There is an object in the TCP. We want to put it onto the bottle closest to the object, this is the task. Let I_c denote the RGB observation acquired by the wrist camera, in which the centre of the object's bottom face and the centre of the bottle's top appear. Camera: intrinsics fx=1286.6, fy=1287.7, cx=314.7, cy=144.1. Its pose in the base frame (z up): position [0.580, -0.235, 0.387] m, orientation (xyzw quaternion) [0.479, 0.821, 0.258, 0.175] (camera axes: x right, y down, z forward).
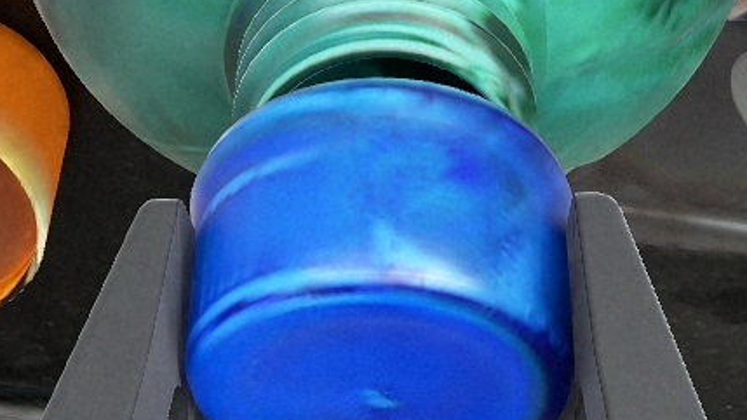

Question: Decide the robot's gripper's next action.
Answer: Tilt the object's rear end 12 degrees towards the camera, pivoting on its leading end. Then push it straight on.
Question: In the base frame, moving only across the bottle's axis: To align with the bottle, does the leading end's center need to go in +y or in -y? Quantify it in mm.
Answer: 0 mm
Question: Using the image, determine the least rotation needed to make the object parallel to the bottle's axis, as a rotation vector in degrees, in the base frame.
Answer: [5, -11, 0]
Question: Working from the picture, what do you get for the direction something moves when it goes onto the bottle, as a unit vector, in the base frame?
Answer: [0.00, 0.00, -1.00]
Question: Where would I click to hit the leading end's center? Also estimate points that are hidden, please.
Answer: (380, 206)
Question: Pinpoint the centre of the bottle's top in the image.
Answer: (384, 166)
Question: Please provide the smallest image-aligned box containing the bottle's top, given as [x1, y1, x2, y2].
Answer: [244, 47, 525, 271]
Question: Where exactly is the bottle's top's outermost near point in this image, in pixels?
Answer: (383, 45)
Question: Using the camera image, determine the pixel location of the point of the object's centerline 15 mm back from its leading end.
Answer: (378, 343)
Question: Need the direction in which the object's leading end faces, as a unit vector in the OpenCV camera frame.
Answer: [0.04, -0.75, 0.66]
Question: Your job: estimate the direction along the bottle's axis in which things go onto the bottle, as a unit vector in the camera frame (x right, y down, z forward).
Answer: [0.04, -0.59, 0.81]
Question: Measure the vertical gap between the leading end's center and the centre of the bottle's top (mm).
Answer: 6
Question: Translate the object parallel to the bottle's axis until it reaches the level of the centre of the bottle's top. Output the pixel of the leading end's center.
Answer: (380, 166)
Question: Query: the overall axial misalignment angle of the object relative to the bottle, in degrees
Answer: 12
